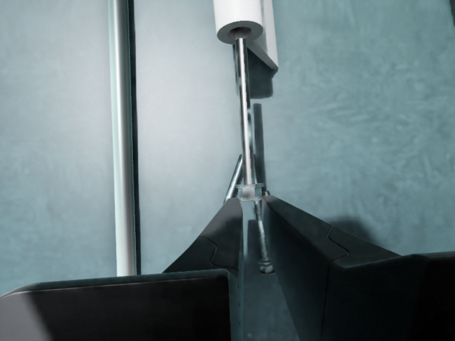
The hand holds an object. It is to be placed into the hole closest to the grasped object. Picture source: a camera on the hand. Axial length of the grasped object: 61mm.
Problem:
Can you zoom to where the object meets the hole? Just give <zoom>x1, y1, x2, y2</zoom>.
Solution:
<zoom>160, 0, 310, 150</zoom>
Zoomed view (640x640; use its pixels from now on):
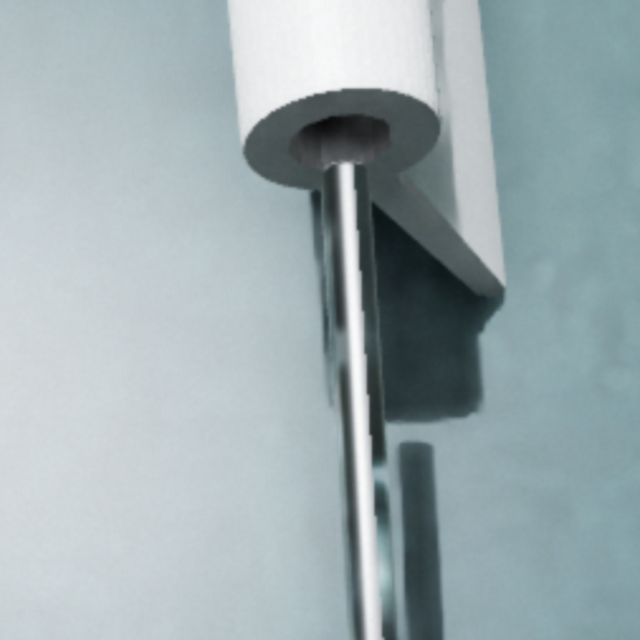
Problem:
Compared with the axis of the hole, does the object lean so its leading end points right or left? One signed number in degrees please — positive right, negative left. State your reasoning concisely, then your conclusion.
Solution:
Leading end at (344, 169)
30 mm back along its center line: (365, 508)
If it were straight, that would be at (375, 507)
The difference has a component of 10.7 px left
At about 11.5 px/mm, that's 10.7 / 11.5 = 0.9 mm
Its tail end leans asin(0.9 / 30) = 2° that way, so its leading end points right
Final answer: 2
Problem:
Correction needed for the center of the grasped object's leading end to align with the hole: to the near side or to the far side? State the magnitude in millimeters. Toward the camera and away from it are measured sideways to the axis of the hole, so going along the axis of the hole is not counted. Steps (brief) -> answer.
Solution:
Leading end at (344, 169), hole at (341, 143)
Gap along the axis ≈ 4.0 mm
Pushed straight in, it lands at (340, 124)
Its miss has a component of 18.3 px to the near side
Scale that way ≈ 5.7 px/mm
Offset = 18.3 / 5.7 = 3.2 mm
Final answer: 3.2 mm to the far side
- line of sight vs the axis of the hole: 63°
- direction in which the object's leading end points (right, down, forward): [-0.06, -1.00, 0.03]
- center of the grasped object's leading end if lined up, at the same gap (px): (345, 186)
